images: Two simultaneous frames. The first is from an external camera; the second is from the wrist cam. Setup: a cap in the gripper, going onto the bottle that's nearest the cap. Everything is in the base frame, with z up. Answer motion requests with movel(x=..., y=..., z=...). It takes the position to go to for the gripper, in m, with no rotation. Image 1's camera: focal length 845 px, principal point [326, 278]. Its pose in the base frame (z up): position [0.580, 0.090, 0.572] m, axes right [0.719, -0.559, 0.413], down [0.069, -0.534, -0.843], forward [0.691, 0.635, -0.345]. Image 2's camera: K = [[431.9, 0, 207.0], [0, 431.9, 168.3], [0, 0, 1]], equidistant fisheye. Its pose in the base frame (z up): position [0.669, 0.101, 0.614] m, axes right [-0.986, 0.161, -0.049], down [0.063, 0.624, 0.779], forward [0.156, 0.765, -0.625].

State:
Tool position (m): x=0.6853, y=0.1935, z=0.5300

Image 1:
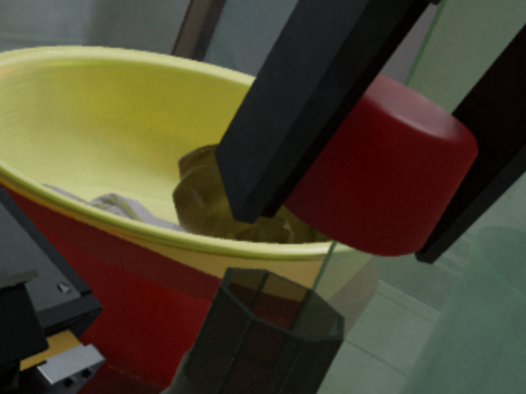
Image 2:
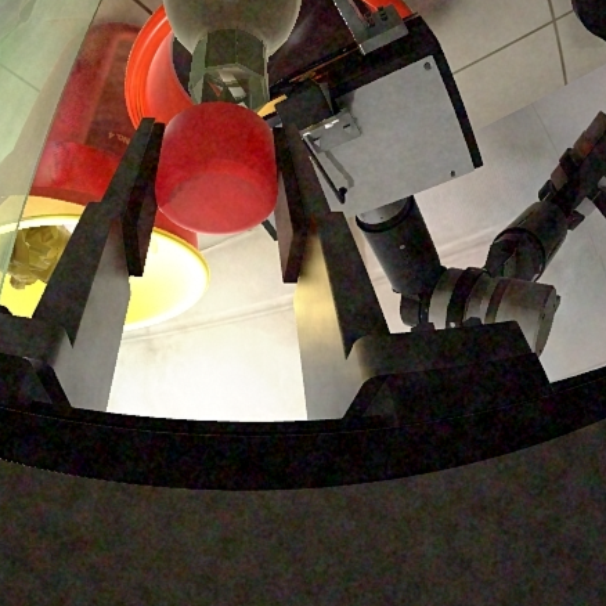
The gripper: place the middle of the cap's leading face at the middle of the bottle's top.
movel(x=0.6826, y=0.1936, z=0.5105)
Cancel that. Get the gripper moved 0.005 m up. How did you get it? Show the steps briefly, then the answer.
Now at x=0.6853, y=0.1935, z=0.5300
Move by x=0.0000, y=0.0000, z=0.0050
x: 0.6853 + 0.0000 = 0.6853
y: 0.1935 + 0.0000 = 0.1935
z: 0.5300 + 0.0050 = 0.5350
Final answer: movel(x=0.6853, y=0.1935, z=0.5350)
